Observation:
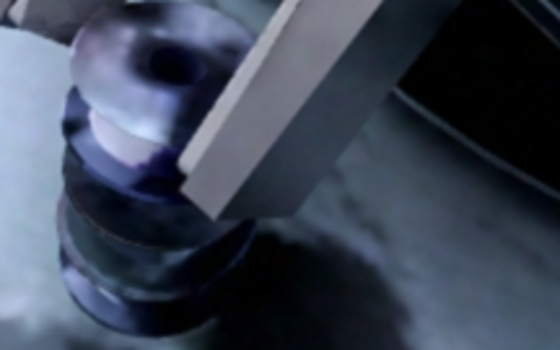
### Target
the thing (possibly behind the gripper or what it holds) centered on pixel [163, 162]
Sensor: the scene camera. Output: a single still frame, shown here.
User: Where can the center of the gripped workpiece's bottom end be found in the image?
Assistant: (163, 128)
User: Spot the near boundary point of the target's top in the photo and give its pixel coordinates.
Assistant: (159, 250)
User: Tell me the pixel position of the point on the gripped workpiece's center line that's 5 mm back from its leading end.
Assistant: (170, 94)
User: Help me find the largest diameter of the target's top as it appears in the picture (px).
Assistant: 203 px
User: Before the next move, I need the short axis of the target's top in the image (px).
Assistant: 165 px
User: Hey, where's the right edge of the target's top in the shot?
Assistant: (264, 165)
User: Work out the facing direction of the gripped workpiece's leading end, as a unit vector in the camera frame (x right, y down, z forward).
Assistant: [-0.16, 0.78, 0.60]
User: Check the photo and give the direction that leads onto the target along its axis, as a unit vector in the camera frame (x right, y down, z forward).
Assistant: [-0.02, 0.70, 0.72]
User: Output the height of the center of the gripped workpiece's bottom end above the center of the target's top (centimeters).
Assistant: 0.5 cm
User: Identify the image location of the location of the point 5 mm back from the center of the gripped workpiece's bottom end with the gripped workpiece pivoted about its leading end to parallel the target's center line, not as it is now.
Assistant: (164, 99)
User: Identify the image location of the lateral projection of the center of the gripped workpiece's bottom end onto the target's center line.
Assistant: (164, 132)
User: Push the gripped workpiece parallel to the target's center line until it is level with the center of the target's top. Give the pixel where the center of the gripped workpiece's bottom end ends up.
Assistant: (162, 158)
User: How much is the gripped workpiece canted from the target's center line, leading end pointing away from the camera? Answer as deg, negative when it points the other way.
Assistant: -9
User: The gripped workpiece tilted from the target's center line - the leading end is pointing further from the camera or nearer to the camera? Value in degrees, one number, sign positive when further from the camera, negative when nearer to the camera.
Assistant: -9
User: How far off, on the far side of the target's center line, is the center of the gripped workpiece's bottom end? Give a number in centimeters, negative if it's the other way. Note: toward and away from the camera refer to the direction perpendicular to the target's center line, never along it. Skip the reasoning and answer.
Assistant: 0.0
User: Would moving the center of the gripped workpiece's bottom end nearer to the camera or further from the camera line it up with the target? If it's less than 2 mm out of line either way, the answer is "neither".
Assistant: neither
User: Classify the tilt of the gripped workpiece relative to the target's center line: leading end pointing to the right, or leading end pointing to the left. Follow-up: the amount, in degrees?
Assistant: left, 8°
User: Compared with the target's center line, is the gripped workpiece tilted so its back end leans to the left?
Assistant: no
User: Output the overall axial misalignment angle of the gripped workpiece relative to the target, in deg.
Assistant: 11°
